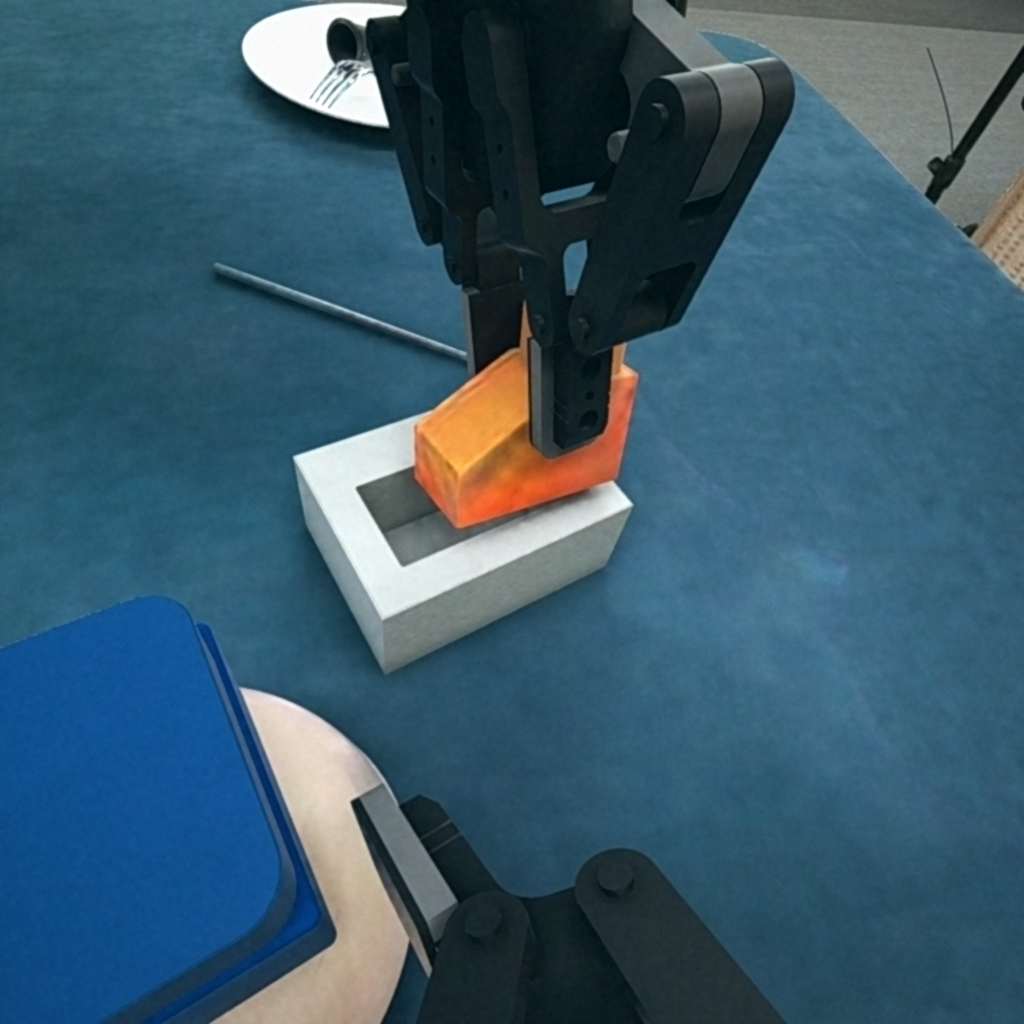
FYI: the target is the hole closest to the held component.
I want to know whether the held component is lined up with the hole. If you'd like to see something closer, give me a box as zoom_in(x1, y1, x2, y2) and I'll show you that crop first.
zoom_in(210, 220, 770, 780)
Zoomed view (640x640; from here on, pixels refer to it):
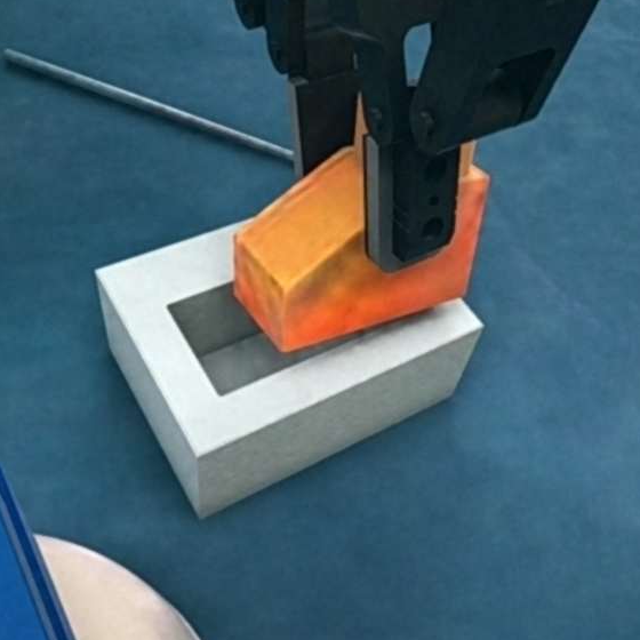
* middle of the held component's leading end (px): (351, 294)
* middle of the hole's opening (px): (293, 309)
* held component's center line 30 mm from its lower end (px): (360, 203)
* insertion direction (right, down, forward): [-0.13, 0.59, 0.80]
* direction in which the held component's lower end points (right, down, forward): [-0.07, 0.79, 0.61]
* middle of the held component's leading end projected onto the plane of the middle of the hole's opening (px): (347, 312)
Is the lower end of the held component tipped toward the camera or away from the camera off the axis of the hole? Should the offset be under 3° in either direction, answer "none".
toward
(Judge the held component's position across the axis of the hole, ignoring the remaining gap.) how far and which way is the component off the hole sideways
16 mm right
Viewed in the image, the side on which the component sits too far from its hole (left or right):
Right
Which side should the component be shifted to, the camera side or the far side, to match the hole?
The camera side, 2 mm.
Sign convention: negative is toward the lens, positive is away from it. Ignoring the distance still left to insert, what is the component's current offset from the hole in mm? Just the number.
2
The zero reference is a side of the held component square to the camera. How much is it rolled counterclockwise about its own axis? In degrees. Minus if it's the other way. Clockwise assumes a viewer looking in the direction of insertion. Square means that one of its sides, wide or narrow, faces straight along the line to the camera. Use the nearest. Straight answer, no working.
35
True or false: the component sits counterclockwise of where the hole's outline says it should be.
False.
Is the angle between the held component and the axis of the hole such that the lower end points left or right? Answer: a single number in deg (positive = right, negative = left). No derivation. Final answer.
5
